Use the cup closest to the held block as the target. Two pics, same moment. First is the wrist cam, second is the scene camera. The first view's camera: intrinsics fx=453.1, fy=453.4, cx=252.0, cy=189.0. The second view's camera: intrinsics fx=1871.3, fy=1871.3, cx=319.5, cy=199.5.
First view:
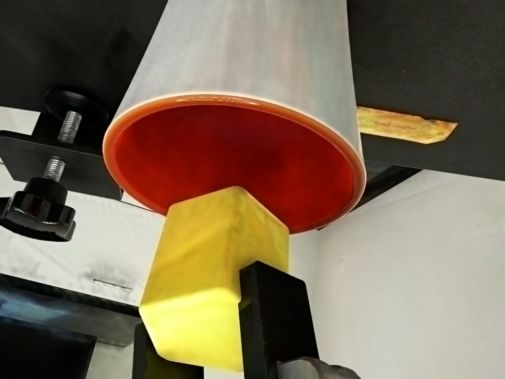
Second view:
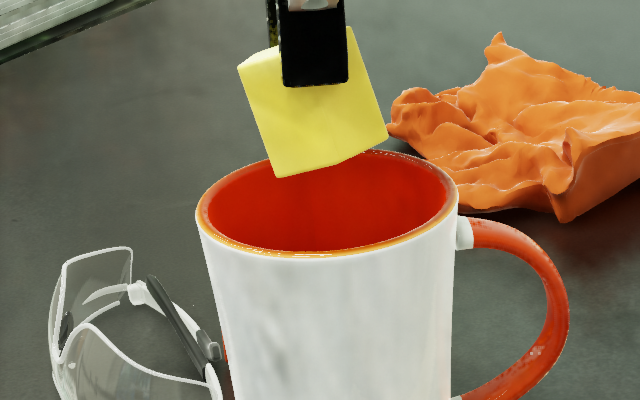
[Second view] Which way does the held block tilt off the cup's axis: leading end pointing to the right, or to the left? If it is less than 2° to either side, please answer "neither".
right
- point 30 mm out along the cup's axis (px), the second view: (319, 116)
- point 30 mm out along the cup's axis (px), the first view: (219, 266)
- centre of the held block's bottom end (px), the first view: (226, 230)
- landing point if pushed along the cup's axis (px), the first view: (233, 189)
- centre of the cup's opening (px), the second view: (326, 197)
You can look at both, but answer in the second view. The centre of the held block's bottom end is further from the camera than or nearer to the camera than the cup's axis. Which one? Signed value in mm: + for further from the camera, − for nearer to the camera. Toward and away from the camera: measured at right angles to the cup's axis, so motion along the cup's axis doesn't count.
-2.2
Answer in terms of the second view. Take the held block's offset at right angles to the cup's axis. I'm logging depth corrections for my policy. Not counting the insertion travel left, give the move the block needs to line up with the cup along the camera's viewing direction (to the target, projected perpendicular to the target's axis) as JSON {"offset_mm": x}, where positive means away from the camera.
{"offset_mm": 2.2}
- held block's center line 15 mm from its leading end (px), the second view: (316, 114)
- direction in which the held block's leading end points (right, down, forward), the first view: [0.07, -0.65, 0.76]
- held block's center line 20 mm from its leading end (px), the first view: (219, 277)
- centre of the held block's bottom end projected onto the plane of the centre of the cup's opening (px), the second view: (335, 199)
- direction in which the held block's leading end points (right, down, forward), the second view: [0.33, 0.93, 0.17]
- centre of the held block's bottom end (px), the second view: (331, 156)
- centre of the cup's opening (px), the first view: (232, 184)
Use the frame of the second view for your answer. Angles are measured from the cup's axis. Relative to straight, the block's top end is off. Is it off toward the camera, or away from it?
away
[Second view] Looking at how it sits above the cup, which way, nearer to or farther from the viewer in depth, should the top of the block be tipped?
Toward the viewer
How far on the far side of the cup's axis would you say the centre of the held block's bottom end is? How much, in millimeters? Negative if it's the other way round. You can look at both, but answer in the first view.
+3.7
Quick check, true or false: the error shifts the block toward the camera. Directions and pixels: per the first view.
False
